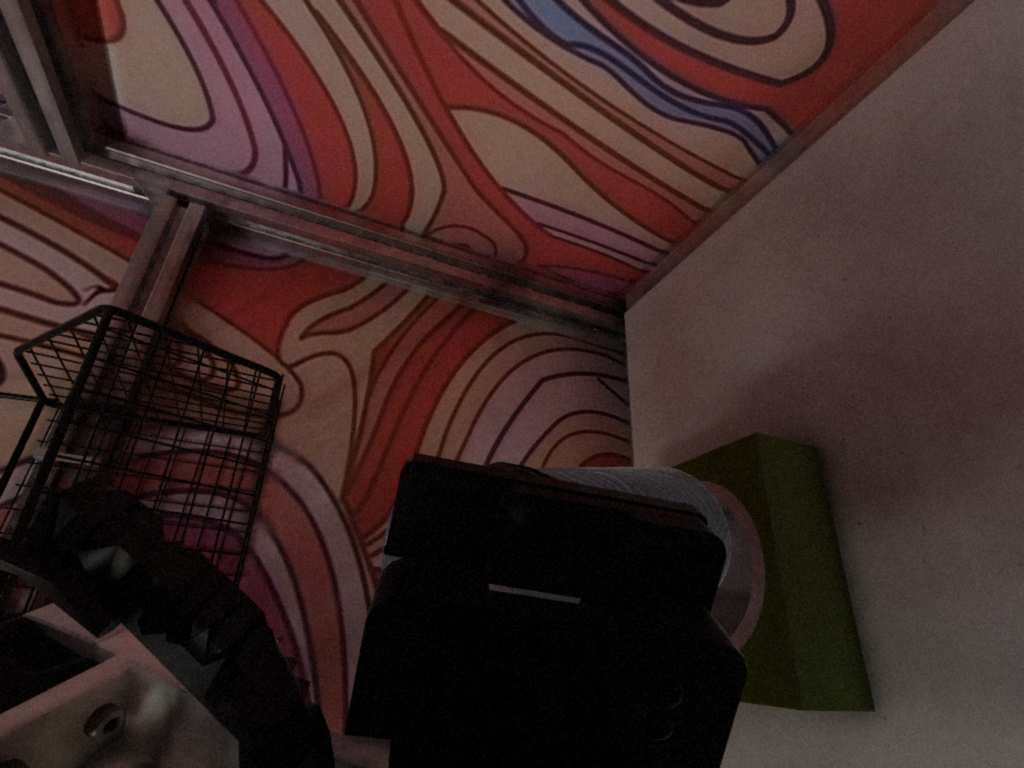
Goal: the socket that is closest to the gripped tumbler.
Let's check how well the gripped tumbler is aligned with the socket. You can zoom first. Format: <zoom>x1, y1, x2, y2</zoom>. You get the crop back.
<zoom>470, 358, 880, 768</zoom>
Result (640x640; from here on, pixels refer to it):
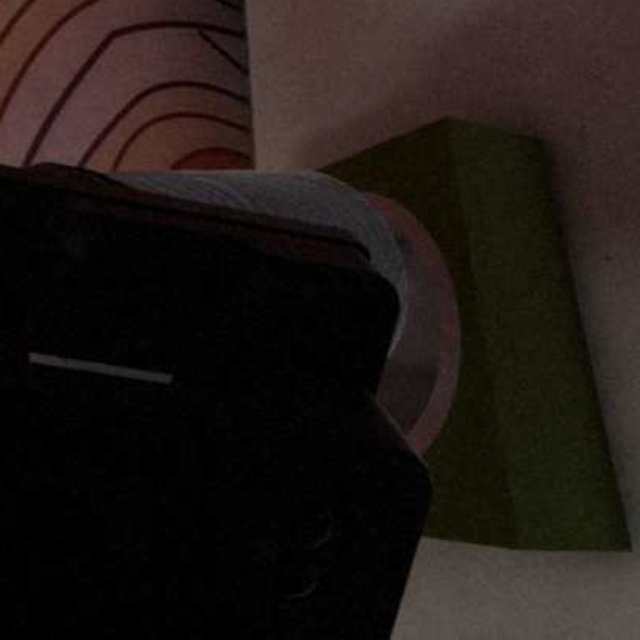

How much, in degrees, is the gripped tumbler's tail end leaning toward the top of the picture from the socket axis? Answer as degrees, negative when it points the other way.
-13

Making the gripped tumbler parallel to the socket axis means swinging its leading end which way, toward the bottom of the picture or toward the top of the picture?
Down

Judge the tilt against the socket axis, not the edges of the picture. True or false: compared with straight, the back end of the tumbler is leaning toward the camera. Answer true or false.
true

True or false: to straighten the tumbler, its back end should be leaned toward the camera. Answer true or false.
false

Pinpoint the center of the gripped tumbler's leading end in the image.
[309, 273]

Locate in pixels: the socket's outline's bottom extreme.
[349, 446]

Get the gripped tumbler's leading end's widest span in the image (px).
219 px

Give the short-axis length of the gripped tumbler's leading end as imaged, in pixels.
174 px

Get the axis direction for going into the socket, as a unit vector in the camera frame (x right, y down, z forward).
[0.92, 0.21, 0.33]

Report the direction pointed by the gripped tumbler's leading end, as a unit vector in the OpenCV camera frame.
[0.74, 0.04, 0.67]

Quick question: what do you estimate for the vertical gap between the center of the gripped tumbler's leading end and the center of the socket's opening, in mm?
19 mm

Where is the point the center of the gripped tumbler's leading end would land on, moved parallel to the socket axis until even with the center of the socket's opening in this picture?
[356, 280]

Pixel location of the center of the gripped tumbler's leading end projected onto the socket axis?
[306, 319]

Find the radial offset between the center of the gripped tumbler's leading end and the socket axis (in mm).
14 mm

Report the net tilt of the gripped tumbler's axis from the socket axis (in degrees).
24 deg
